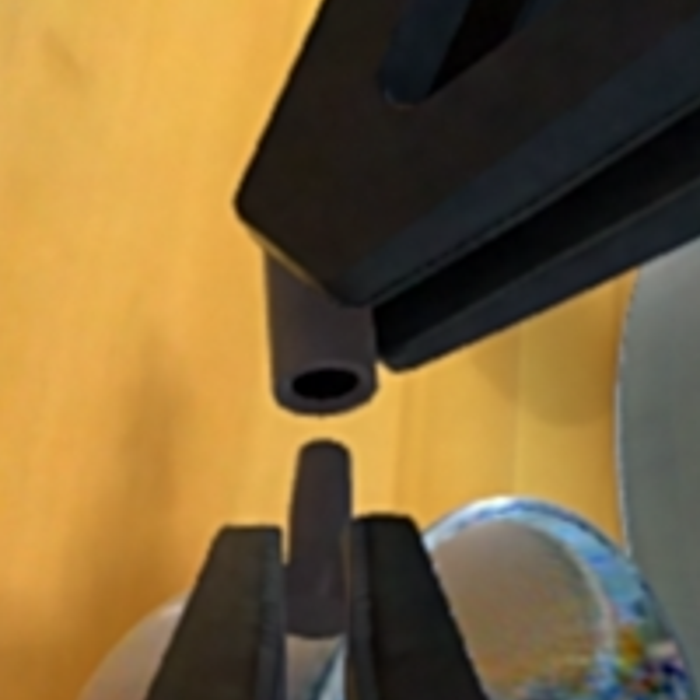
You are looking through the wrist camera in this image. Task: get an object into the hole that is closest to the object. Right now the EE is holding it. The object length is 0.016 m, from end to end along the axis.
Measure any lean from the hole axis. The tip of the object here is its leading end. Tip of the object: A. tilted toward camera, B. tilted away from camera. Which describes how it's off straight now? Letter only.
B

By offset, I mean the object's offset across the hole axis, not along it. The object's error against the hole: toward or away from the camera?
Away

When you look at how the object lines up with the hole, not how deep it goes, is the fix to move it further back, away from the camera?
No

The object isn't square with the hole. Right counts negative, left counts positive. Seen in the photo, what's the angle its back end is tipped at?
6°

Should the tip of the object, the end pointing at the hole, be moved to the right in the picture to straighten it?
No
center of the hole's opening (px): [326, 389]
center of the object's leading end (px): [324, 455]
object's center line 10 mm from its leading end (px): [317, 553]
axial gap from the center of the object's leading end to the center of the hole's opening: 1.8 mm
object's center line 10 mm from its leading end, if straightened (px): [332, 564]
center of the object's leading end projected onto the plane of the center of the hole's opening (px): [323, 436]
